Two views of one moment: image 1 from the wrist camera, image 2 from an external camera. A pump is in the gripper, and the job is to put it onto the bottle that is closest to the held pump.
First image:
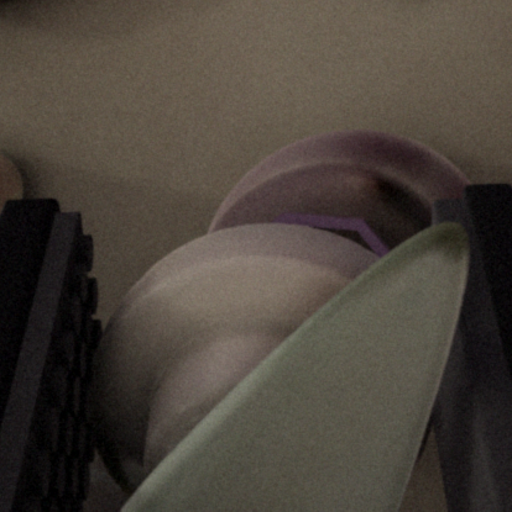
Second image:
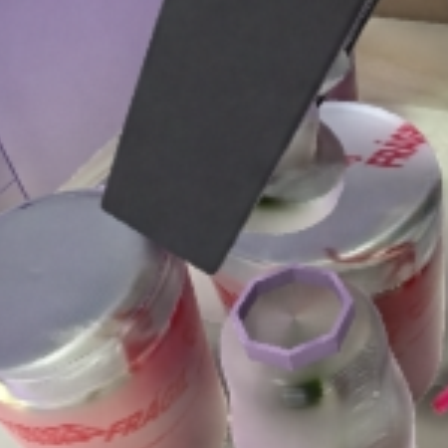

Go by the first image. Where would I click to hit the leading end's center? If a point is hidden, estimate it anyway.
(273, 365)

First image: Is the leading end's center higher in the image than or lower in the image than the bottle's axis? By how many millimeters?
0.2 mm higher

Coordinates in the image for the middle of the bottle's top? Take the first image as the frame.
(313, 316)

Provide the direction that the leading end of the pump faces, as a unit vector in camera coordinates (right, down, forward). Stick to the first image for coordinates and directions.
[-0.09, -0.29, 0.95]

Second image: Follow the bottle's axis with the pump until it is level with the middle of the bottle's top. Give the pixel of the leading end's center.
(290, 306)

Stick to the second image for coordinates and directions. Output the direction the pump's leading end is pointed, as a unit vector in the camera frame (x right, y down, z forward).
[-0.13, 0.75, 0.65]

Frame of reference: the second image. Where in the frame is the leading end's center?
(254, 174)

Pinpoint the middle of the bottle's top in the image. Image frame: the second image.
(291, 306)

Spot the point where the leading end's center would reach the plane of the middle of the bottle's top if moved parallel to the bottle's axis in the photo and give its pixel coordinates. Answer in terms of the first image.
(312, 314)

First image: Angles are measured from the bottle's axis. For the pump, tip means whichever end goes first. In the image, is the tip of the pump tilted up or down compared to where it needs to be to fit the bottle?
up

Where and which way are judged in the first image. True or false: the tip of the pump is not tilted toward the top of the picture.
False

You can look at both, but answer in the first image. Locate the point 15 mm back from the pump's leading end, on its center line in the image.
(265, 464)

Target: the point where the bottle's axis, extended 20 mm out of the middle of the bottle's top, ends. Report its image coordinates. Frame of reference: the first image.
(294, 341)

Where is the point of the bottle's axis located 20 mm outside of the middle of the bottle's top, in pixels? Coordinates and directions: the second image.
(272, 237)

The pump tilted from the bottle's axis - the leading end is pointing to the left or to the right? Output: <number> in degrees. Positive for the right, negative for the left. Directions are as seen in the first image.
-5

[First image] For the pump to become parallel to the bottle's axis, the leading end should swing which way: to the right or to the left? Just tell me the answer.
Right
